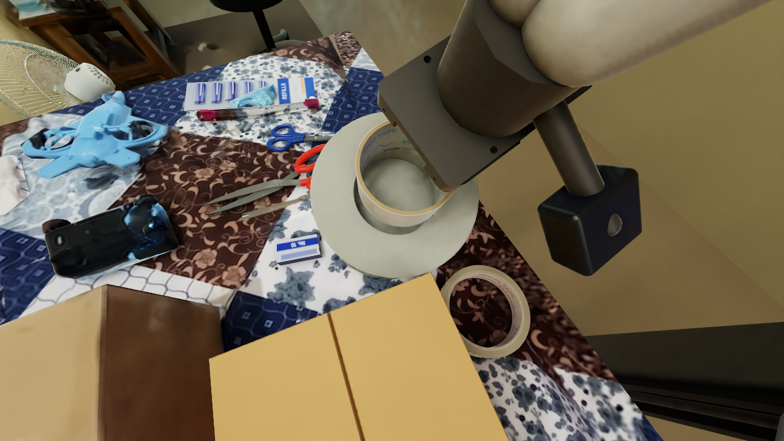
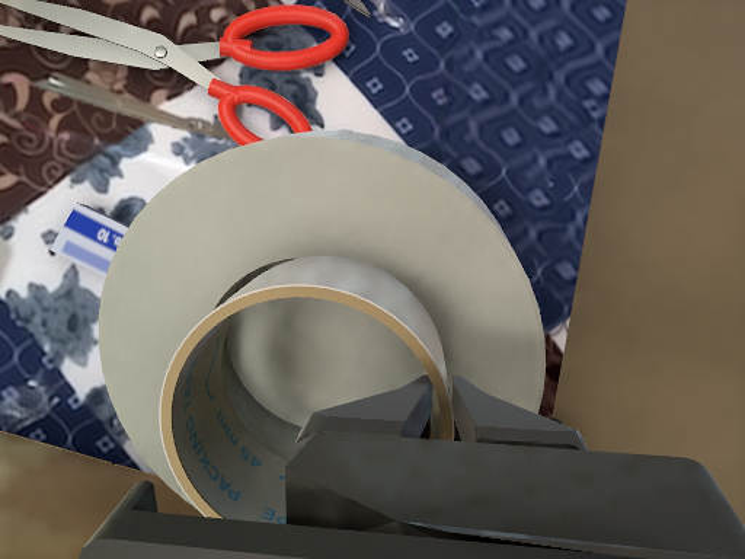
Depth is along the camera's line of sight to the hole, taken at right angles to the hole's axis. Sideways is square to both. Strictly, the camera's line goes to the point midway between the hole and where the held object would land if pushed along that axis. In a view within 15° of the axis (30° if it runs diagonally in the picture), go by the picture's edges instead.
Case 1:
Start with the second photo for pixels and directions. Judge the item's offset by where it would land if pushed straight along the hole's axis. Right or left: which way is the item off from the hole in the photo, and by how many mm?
Right, 4.7 mm
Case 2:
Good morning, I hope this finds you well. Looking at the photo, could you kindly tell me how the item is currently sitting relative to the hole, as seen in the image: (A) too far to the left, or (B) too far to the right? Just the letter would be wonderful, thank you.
B
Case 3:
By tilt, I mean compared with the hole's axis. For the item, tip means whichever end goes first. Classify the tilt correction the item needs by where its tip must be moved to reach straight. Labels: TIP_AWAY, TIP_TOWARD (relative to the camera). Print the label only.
TIP_TOWARD
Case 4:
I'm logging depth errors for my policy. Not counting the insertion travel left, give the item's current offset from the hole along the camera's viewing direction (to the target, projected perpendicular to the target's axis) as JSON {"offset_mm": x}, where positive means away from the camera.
{"offset_mm": -4.6}
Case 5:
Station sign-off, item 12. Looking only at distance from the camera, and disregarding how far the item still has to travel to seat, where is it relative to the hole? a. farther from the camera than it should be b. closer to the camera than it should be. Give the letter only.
b
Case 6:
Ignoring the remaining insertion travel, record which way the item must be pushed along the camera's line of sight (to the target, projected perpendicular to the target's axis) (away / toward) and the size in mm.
Away, 4.6 mm
